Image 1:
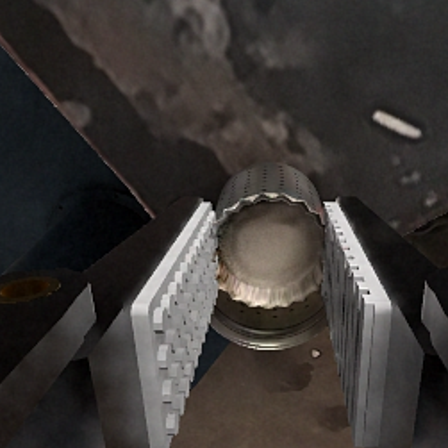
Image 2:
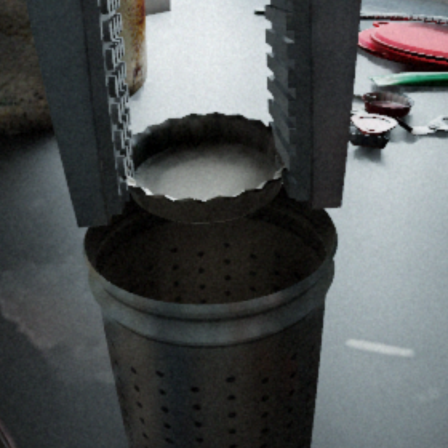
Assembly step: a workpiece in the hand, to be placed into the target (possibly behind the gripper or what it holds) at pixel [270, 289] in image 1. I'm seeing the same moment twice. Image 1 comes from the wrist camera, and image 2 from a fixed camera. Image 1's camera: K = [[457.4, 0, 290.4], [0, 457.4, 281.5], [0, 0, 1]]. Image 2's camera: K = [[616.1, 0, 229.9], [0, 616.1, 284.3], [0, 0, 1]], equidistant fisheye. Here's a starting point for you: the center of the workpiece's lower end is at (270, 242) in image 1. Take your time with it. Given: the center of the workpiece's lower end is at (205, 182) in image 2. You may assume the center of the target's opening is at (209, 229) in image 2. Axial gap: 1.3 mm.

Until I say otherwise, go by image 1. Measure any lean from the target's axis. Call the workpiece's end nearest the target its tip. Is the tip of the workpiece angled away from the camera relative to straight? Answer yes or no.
no
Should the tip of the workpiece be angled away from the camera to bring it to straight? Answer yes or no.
yes
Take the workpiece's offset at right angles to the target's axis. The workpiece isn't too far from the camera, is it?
No, it isn't.
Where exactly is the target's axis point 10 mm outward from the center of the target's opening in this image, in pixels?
(270, 311)
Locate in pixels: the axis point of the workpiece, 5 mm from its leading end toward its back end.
(269, 254)
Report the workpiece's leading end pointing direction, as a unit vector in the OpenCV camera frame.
[-0.03, -0.57, 0.82]
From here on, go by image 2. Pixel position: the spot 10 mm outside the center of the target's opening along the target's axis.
(206, 168)
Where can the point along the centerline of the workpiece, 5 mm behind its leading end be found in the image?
(204, 156)
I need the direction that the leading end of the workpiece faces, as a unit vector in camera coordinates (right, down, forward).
[0.03, 0.75, 0.66]
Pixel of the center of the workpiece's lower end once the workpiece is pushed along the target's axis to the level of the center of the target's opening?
(206, 189)
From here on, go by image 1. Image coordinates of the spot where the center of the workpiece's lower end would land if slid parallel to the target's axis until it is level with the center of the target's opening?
(270, 240)
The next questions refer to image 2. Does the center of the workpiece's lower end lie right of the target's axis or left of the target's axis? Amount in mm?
0 mm
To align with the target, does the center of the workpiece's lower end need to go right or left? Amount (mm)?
0 mm
